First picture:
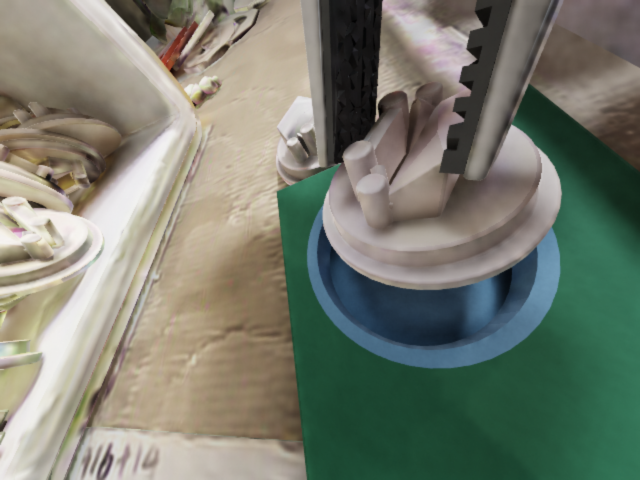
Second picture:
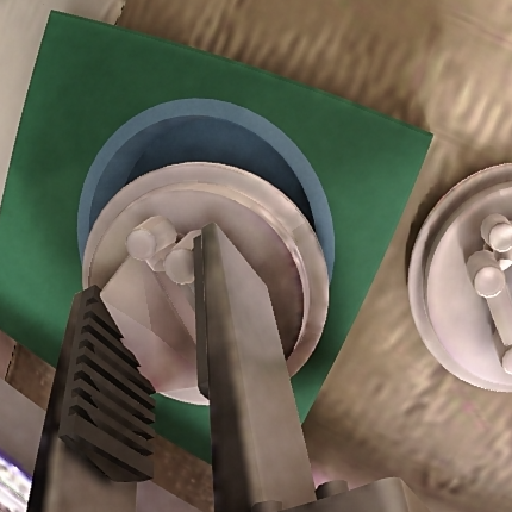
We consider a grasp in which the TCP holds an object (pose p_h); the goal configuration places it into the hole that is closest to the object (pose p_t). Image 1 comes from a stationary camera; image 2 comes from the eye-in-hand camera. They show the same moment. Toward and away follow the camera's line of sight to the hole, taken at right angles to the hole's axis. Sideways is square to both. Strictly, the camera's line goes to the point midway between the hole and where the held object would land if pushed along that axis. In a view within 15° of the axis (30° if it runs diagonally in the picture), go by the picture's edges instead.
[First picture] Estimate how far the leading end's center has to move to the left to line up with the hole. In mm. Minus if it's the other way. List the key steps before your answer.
Leading end at [415, 197], hole at [406, 240]
Gap along the axis ≈ 9.7 mm
Pushed straight in, it lands at [414, 211]
Its miss has a component of 6.2 px to the right
Scale that way ≈ 2.84 px/mm
Offset = 6.2 / 2.84 = 2.2 mm
=> 2.2

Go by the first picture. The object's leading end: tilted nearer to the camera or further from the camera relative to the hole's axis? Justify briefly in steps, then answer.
Leading end at [415, 197]
20 mm back along its center line: [411, 149]
If it were straight, that would be at [417, 156]
The difference has a component of 9.2 px further from the camera
At about 2.87 px/mm, that's 9.2 / 2.87 = 3.2 mm
Its back end leans asin(3.2 / 20) = 9° that way, so its leading end points nearer to the camera
=> Nearer

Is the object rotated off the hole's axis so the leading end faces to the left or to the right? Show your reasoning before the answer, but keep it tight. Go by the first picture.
Leading end at [415, 197]
20 mm back along its center line: [411, 149]
If it were straight, that would be at [417, 156]
The difference has a component of 6.9 px to the left
At about 4.06 px/mm, that's 6.9 / 4.06 = 1.7 mm
Its back end leans asin(1.7 / 20) = 5° that way, so its leading end points to the right
=> Right

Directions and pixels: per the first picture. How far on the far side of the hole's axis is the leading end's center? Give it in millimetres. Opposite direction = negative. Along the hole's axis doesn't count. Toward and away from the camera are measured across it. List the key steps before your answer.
The first picture: leading end at [415, 197], hole at [406, 240]
The second picture: leading end at [202, 288], hole at [191, 243]
Let g be the gap along the axis, d the offset away from the first picture's camera, and s the offset to the right in the first picture
s ≈ 2.2 mm
In the first picture it looks 15.1 mm out along the axis: 0.37 g + 0.93 d - 0.03 s = 15.1
In the second picture it looks 1.6 mm out along the axis: 0.46 g - 0.37 d + 0.81 s = 1.6
Solving: g = 9.6 mm, d = 12.5 mm
=> 12.5

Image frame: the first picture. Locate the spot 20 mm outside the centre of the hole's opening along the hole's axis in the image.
[406, 215]

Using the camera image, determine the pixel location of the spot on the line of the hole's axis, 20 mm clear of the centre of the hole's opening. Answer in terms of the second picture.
[157, 256]

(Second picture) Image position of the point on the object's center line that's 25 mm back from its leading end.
[174, 321]

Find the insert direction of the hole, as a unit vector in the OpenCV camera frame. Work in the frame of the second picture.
[0.41, -0.14, 0.90]

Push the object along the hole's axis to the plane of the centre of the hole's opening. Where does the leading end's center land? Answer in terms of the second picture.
[216, 279]

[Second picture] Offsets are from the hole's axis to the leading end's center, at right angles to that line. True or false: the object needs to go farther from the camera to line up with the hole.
True
